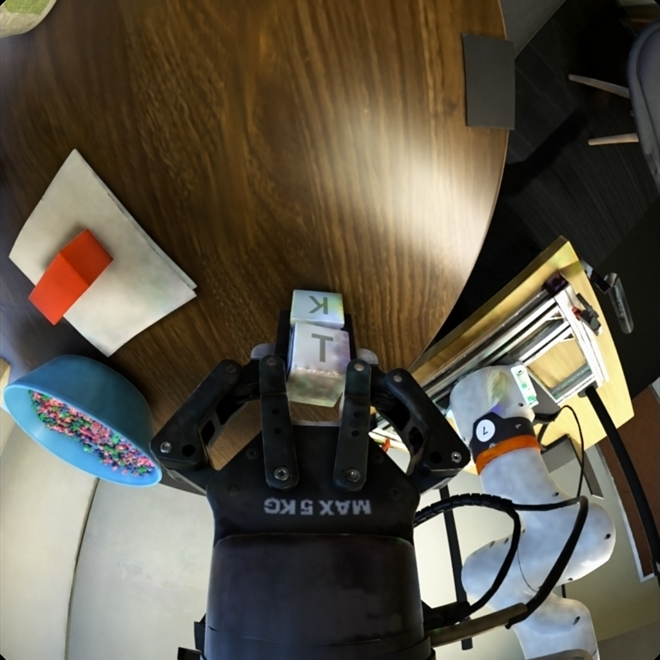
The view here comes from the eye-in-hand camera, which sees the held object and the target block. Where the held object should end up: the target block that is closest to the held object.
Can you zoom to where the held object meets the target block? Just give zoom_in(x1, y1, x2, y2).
zoom_in(260, 270, 400, 410)
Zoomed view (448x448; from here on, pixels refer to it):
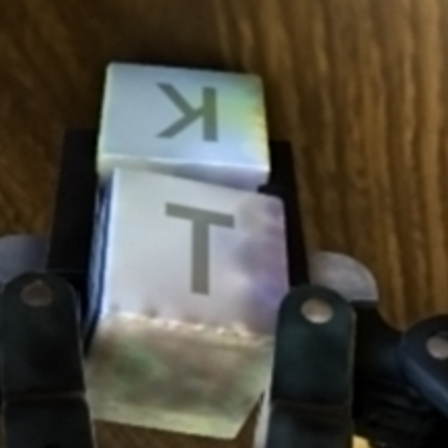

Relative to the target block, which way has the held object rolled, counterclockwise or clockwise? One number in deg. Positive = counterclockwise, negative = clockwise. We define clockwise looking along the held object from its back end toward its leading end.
-11

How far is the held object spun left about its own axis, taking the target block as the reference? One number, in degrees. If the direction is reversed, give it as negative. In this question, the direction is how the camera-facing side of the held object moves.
-11

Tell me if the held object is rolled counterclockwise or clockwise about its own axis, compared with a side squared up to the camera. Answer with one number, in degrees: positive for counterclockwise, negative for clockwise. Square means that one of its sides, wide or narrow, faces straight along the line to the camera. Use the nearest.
-14

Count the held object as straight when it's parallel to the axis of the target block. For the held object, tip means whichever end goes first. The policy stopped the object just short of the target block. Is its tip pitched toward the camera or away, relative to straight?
Its tip is pitched toward the camera.

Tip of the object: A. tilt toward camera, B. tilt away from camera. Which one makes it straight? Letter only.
B

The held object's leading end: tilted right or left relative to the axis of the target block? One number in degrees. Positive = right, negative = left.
0

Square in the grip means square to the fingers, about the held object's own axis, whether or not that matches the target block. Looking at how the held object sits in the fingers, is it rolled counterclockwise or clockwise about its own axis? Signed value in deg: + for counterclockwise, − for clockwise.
-11

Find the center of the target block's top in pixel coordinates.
[176, 225]

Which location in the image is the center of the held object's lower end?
[176, 236]

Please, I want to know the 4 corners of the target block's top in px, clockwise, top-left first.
[96, 155], [271, 168], [248, 287], [91, 276]

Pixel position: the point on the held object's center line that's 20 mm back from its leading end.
[174, 327]

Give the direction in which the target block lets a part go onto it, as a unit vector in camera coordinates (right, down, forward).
[-0.02, -0.67, 0.75]

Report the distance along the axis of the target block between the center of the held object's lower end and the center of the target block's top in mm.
3.0 mm

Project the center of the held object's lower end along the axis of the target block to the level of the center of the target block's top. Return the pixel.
[177, 224]

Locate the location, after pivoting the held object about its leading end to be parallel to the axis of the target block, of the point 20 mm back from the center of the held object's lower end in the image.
[174, 322]
